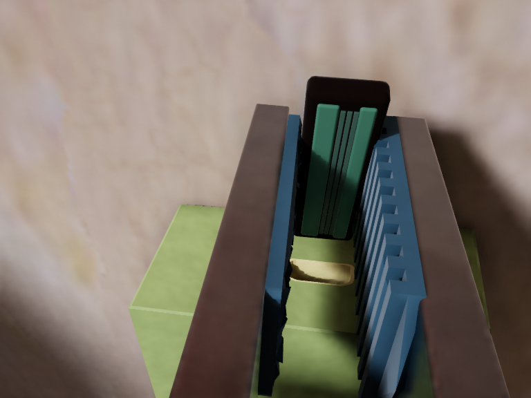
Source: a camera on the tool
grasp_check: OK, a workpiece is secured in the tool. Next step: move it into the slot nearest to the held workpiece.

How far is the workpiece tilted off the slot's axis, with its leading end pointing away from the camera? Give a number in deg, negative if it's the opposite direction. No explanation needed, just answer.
15
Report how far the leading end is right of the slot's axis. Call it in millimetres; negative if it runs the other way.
0
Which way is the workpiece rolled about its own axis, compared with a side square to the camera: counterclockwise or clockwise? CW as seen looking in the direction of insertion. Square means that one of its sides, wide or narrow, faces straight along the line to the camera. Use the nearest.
Counterclockwise
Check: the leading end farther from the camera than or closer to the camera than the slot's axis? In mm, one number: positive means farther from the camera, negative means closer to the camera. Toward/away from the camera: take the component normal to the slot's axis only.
3
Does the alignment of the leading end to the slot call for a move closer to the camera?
Yes
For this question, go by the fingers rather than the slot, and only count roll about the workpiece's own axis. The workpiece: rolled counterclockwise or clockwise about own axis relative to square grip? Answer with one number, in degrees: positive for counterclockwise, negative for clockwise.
1
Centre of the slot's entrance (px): (319, 272)
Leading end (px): (321, 231)
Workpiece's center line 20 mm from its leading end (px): (333, 170)
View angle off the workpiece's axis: 33°
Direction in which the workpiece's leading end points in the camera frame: [-0.02, 0.59, 0.81]
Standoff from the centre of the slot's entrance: 9 mm
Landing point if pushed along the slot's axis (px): (321, 263)
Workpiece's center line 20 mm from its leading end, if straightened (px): (323, 150)
